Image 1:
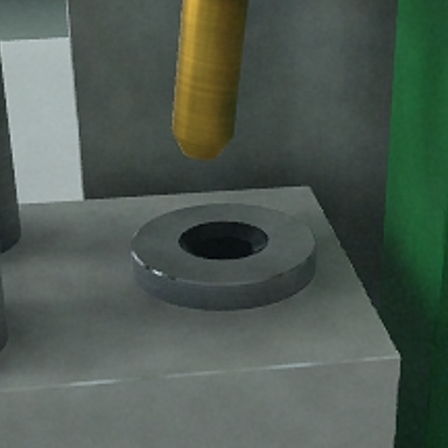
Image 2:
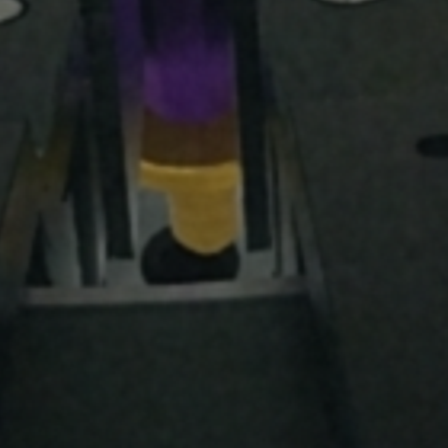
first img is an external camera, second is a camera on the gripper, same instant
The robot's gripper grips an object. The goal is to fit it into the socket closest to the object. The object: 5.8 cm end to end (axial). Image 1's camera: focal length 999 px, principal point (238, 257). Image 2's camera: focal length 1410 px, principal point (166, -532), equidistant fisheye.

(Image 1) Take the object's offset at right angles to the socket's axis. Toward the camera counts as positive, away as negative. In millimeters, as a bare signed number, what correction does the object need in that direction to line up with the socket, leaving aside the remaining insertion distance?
-4.5
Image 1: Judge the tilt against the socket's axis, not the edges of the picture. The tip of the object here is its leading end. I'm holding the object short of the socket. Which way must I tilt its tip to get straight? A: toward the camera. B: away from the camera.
B
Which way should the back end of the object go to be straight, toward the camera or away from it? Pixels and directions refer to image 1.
Toward the camera, by 3.3°.
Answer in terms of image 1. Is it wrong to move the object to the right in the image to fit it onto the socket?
No
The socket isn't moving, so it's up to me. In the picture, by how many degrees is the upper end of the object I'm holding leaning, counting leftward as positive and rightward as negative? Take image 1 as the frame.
-6.8°
